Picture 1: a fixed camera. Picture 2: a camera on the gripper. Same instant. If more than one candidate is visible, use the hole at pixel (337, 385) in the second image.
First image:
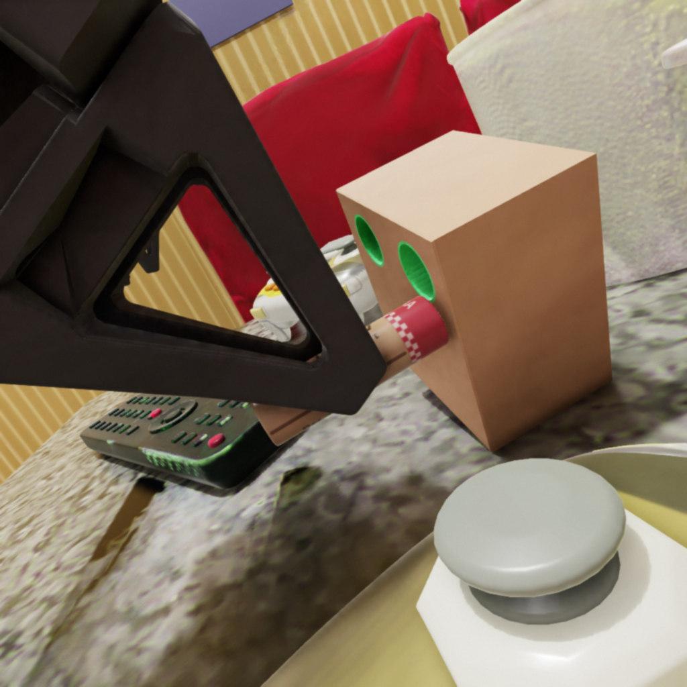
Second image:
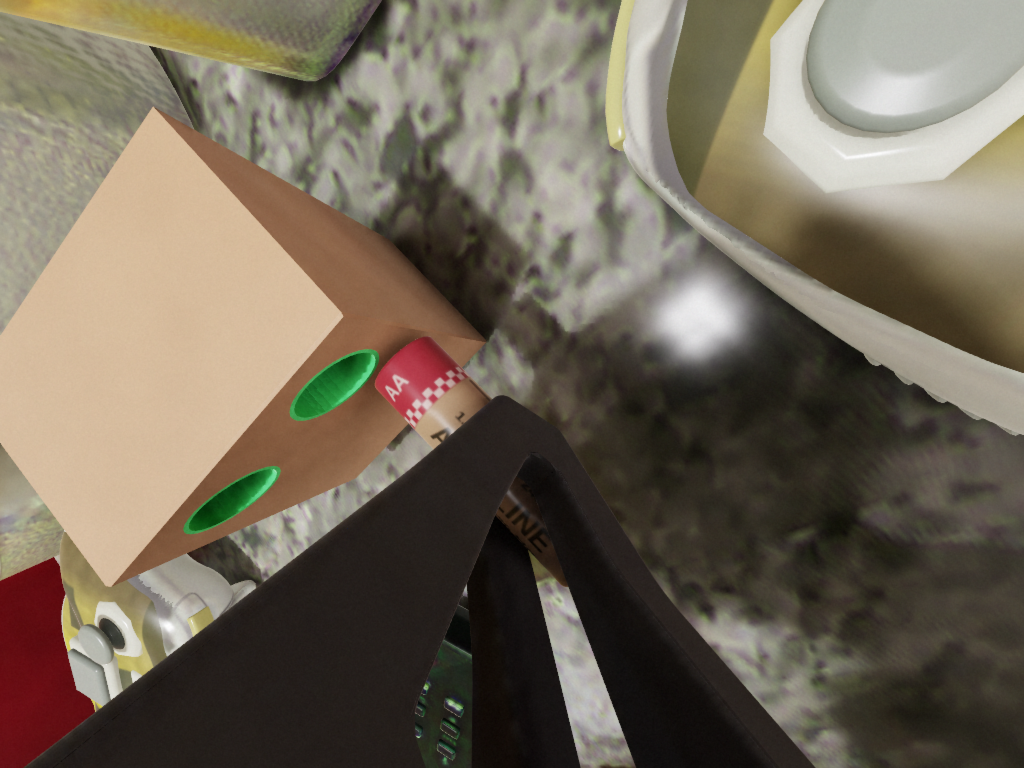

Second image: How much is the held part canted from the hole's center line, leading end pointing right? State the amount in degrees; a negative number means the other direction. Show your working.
Leading end at (399,357)
30 mm back along its center line: (510,473)
If it were straight, that would be at (508,475)
The difference has a component of 3.6 px right
At about 5.55 px/mm, that's 3.6 / 5.55 = 0.6 mm
Its back end leans asin(0.6 / 30) = 1° that way, so its leading end points left
So: -1

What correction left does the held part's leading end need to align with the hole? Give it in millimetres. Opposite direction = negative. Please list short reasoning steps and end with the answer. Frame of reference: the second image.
Leading end at (399,357), hole at (337,385)
Gap along the axis ≈ 1.4 mm
Pushed straight in, it lands at (394,352)
Its miss has a component of 64.8 px right
Scale that way ≈ 5.67 px/mm
Offset = 64.8 / 5.67 = 11.4 mm
So: +11.4

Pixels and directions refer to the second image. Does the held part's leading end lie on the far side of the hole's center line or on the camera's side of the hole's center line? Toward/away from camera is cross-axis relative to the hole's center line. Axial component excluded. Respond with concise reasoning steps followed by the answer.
The second image: leading end at (399,357), hole at (337,385)
The first image: leading end at (437,317), hole at (416,272)
Let g be the gap along the axis, d the offset away from the second image's camera, and s the offset to the right in the second image
s ≈ 11.4 mm
In the second image it looks 3.0 mm out along the axis: 0.93 g + 0.36 d - 0.03 s = 3.0
In the first image it looks 12.4 mm across the axis (down is positive): 0.59 d + 0.81 s = 12.4
Solving: g = 1.5 mm, d = 5.4 mm
So: Far side

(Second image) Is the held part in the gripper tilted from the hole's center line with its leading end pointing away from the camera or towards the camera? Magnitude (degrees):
1° towards

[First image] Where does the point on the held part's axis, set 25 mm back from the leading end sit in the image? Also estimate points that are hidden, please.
(352,367)

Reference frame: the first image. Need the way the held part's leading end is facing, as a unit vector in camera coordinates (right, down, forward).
[0.86, -0.50, 0.12]

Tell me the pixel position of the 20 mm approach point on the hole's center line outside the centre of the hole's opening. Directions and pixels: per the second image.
(413,471)

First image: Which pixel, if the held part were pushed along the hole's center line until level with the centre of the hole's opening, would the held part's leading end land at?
(441,314)
